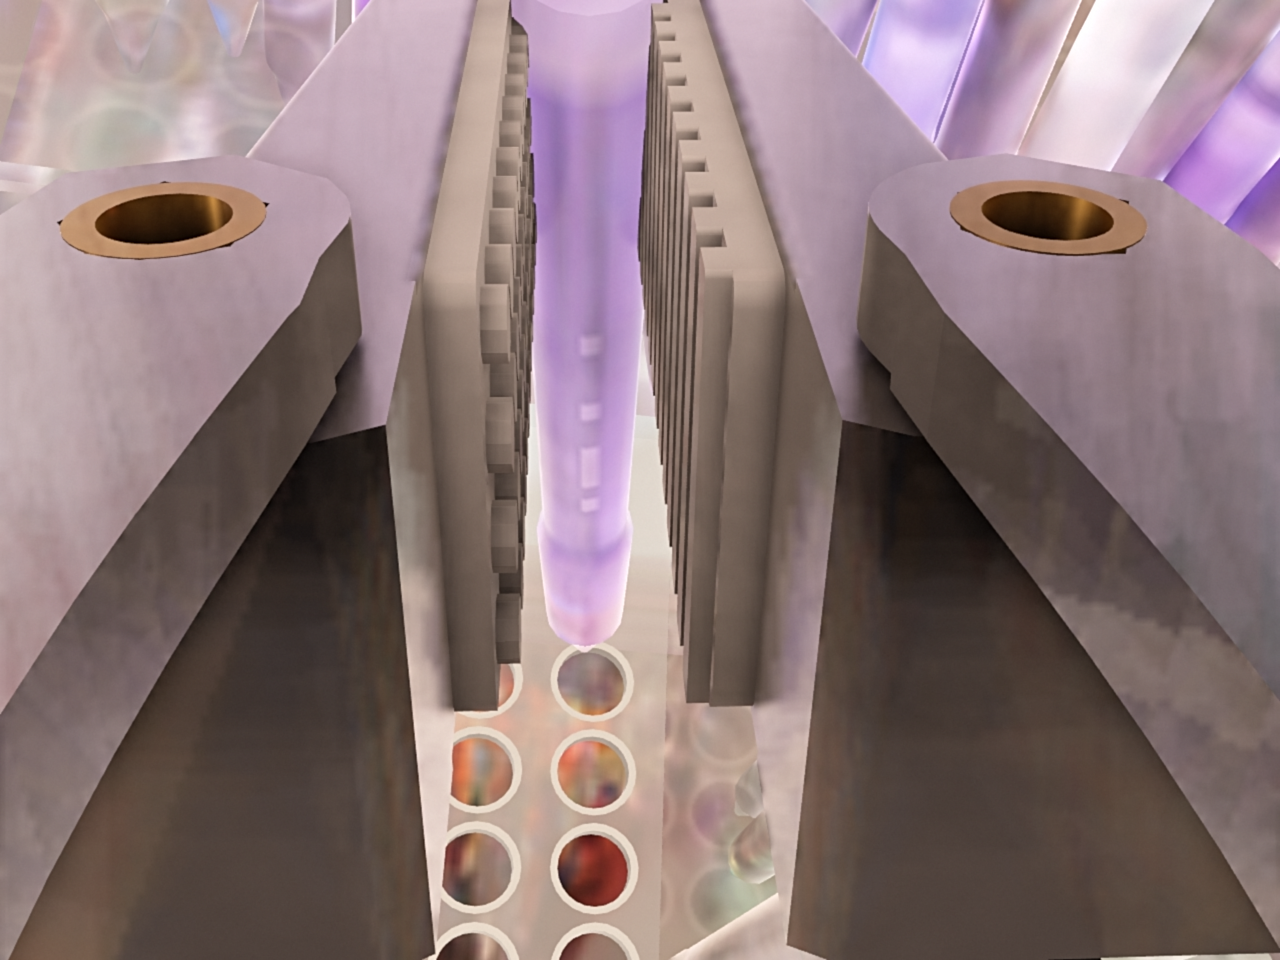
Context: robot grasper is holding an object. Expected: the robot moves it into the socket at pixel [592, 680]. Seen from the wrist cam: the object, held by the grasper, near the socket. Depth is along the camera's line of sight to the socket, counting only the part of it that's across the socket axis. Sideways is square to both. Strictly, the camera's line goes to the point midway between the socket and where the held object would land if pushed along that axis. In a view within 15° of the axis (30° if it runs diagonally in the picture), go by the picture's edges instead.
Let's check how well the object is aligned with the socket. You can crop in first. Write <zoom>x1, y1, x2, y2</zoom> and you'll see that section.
<zoom>460, 470, 750, 760</zoom>
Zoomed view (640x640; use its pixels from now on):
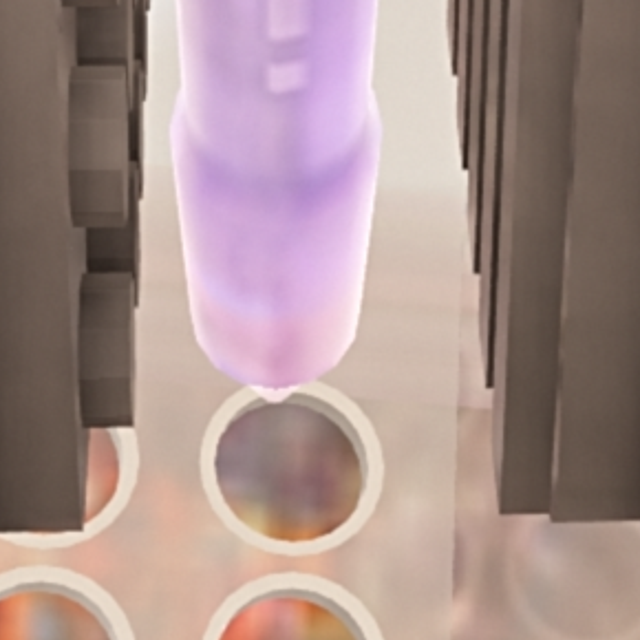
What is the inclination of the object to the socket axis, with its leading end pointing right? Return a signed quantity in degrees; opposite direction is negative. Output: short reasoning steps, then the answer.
Leading end at (274,392)
50 mm back along its center line: (276,83)
If it were straight, that would be at (418,90)
The difference has a component of 130.3 px left
At about 19.24 px/mm, that's 130.3 / 19.24 = 6.8 mm
Its upper end leans asin(6.8 / 50) = 8° that way, so its leading end points right
=> 8
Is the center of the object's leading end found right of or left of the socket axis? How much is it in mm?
left, 3.4 mm
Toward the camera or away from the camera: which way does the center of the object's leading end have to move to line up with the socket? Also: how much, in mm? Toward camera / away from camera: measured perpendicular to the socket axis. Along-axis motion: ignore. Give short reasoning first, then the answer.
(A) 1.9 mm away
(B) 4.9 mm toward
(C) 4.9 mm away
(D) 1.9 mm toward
Leading end at (274,392), socket at (292,464)
Gap along the axis ≈ 25.2 mm
Pushed straight in, it lands at (223,500)
Its miss has a component of 63.1 px toward the camera
Scale that way ≈ 12.99 px/mm
Offset = 63.1 / 12.99 = 4.9 mm
=> C
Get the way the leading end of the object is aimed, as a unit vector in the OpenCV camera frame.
[-0.04, 0.43, 0.90]
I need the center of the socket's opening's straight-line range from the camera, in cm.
23.4 cm
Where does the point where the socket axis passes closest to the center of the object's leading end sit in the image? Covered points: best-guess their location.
(350,354)
